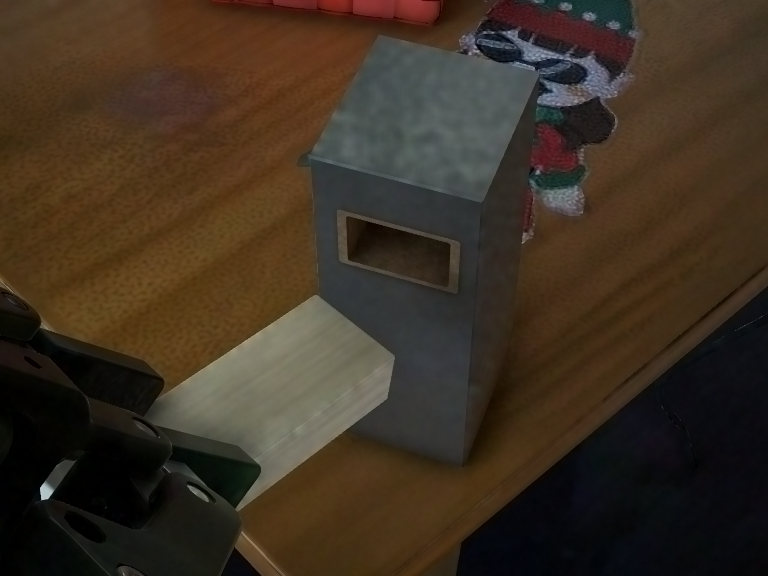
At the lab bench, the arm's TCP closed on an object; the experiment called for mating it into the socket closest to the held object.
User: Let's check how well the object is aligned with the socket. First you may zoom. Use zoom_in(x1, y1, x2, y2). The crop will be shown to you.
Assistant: zoom_in(120, 116, 580, 576)
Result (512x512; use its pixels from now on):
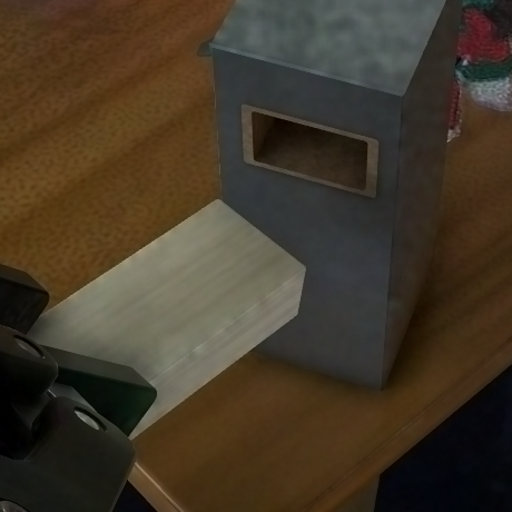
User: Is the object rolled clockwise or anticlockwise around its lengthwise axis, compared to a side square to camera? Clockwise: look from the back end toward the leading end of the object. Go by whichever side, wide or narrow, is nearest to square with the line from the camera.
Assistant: Anticlockwise
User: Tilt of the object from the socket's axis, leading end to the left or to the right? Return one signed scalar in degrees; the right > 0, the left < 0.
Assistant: 24
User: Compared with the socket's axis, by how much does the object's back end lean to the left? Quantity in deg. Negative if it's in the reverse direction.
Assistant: 24
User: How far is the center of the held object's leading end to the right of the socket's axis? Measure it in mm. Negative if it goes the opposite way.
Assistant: 0
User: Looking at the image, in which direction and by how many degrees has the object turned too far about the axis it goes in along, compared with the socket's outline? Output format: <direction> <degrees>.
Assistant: clockwise 4
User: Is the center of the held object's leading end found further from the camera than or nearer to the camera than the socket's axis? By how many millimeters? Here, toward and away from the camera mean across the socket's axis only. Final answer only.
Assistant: Further, 2 mm
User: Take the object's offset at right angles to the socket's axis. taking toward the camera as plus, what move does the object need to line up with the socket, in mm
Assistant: +2 mm
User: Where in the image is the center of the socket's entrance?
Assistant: [309, 151]
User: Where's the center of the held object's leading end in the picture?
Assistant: [258, 255]
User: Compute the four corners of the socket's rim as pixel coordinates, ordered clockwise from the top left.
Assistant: [251, 110], [368, 141], [365, 191], [253, 160]
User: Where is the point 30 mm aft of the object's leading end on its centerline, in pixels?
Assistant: [147, 334]
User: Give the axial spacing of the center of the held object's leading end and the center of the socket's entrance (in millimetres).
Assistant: 28 mm
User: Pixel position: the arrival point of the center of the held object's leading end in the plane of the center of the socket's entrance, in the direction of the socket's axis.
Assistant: [306, 157]
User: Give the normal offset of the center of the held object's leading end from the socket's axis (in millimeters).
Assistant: 2 mm
